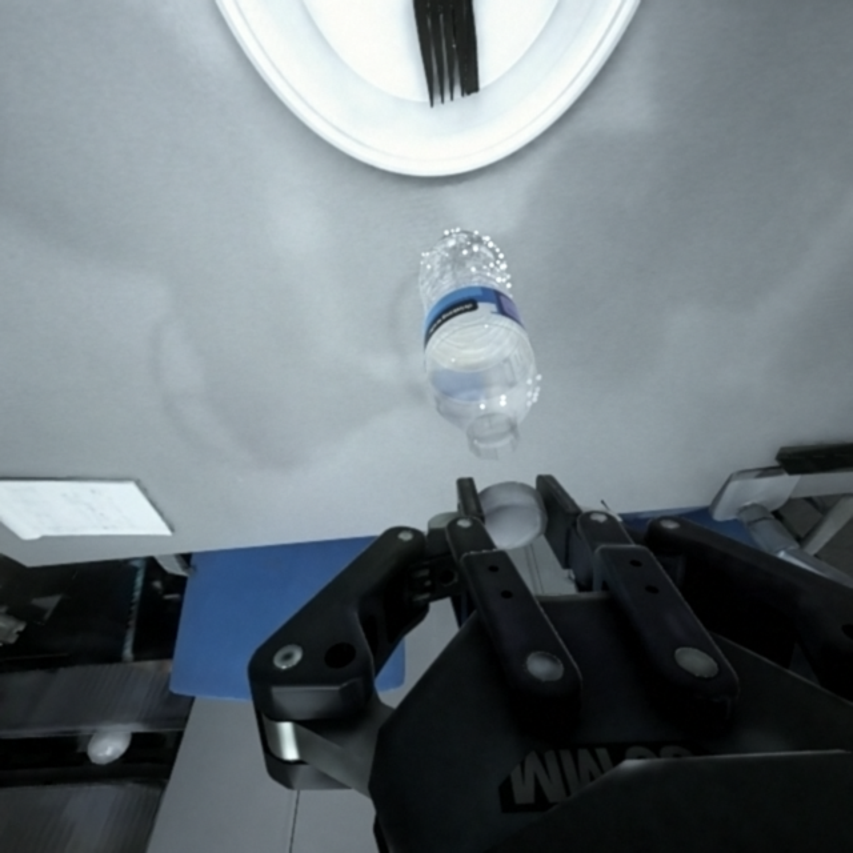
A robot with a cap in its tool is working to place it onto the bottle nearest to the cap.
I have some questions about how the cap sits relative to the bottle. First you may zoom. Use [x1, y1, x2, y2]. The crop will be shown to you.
[410, 380, 600, 570]
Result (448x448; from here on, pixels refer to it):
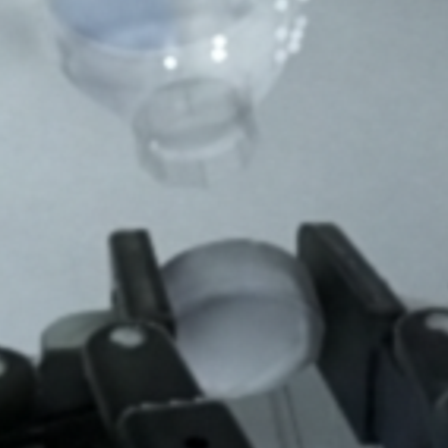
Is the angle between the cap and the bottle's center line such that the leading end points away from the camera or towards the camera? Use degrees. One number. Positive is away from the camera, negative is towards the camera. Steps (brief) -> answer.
Leading end at [225, 293]
10 mm back along its center line: [236, 339]
If it were straight, that would be at [236, 343]
The difference has a component of 3.3 px towards the camera
At about 3.01 px/mm, that's 3.3 / 3.01 = 1.1 mm
Its tail end leans asin(1.1 / 10) = 6° that way, so its leading end points away from the camera
So: 6
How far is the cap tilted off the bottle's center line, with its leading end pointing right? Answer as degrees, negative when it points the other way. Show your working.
Leading end at [225, 293]
10 mm back along its center line: [236, 339]
If it were straight, that would be at [236, 343]
The difference has a component of 1.2 px right
At about 6.01 px/mm, that's 1.2 / 6.01 = 0.2 mm
Its tail end leans asin(0.2 / 10) = 1° that way, so its leading end points left
So: -1
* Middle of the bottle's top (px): [199, 152]
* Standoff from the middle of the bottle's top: 31.3 mm
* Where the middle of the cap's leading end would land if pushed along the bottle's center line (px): [199, 161]
